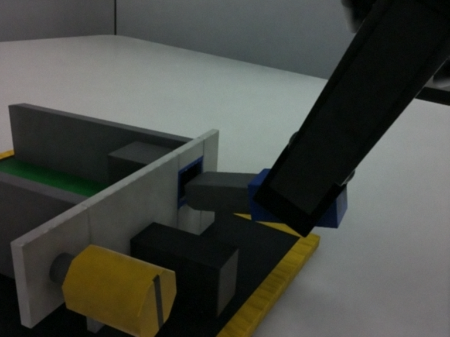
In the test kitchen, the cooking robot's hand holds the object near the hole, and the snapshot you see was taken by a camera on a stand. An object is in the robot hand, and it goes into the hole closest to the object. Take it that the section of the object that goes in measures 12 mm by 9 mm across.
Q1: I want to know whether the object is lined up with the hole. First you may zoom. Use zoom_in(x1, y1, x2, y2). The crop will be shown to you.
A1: zoom_in(150, 140, 260, 250)
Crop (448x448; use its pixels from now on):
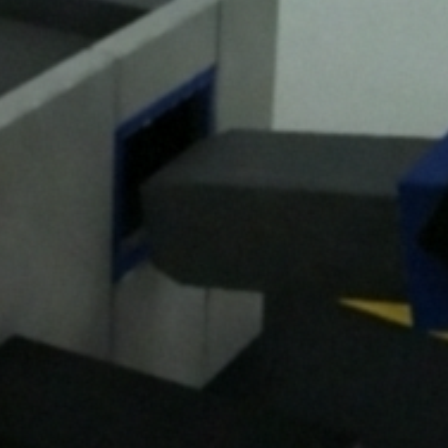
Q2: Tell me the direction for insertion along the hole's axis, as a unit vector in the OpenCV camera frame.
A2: [-0.90, -0.21, 0.37]
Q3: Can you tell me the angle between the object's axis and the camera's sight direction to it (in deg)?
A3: 60.5°
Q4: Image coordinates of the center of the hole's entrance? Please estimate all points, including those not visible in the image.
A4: [166, 172]
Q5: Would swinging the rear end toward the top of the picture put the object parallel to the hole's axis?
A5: No
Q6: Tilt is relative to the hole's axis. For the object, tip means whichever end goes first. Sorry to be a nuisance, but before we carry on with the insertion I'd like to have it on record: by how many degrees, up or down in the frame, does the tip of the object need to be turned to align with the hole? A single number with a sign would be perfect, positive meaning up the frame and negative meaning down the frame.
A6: +9.3°
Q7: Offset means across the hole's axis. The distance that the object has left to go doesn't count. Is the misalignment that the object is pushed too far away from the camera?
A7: No
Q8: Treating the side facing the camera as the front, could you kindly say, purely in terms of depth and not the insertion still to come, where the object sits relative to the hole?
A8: In front of it
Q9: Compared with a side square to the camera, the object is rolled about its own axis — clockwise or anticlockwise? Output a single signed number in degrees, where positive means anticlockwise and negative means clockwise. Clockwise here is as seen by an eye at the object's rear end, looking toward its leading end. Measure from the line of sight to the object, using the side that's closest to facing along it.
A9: 24.3
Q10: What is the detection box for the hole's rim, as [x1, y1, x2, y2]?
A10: [123, 88, 206, 260]
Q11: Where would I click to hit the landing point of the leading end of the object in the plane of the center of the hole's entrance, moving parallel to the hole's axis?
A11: [148, 196]
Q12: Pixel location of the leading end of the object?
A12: [173, 203]
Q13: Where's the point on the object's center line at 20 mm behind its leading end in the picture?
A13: [400, 217]
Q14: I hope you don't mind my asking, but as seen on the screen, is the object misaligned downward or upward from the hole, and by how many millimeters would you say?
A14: Downward, 2 mm
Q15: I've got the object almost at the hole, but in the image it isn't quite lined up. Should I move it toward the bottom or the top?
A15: top
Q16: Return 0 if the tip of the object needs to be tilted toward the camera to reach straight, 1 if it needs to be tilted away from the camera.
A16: 0
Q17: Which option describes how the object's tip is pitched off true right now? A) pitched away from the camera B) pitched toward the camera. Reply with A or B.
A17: A
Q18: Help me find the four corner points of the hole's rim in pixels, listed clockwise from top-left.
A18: [126, 141], [206, 88], [201, 200], [123, 260]
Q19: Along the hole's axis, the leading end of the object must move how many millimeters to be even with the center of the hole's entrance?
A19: 2 mm
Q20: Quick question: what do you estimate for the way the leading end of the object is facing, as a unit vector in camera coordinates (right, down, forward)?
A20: [-0.90, -0.04, 0.43]
